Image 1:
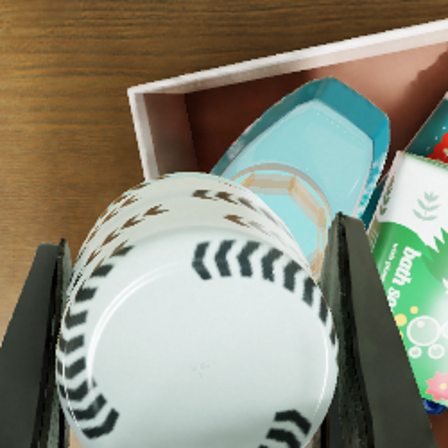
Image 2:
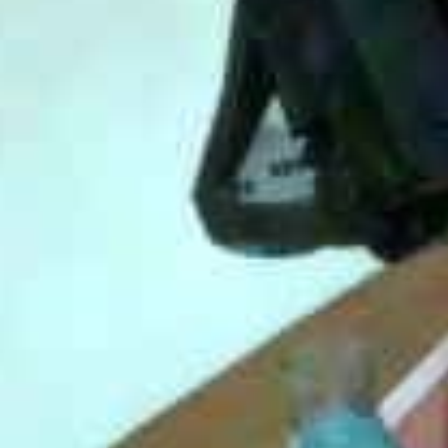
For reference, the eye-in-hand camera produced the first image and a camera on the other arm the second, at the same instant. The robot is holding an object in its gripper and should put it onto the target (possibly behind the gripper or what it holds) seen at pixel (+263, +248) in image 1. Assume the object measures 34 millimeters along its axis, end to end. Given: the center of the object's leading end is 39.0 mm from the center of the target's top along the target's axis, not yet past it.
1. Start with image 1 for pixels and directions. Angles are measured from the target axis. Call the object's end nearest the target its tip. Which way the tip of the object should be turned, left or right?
It should be turned to the right.
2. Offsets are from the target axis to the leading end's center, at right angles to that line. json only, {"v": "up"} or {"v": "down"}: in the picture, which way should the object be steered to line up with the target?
{"v": "down"}
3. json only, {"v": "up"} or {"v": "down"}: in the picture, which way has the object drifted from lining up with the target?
{"v": "up"}
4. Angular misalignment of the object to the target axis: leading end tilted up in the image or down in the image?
Up
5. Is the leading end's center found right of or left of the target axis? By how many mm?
8.8 mm left
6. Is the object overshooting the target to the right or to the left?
left
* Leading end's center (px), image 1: [188, 276]
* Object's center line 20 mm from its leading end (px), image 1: [194, 324]
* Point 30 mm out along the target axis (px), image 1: [251, 286]
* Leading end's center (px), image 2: [271, 239]
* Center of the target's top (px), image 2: [325, 355]
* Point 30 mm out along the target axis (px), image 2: [310, 259]
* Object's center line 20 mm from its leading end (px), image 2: [274, 165]
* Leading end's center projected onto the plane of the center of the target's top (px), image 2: [294, 366]
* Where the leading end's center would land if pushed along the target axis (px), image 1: [220, 230]
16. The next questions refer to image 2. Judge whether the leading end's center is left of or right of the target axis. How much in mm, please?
9.1 mm left
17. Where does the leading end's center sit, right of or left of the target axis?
Left
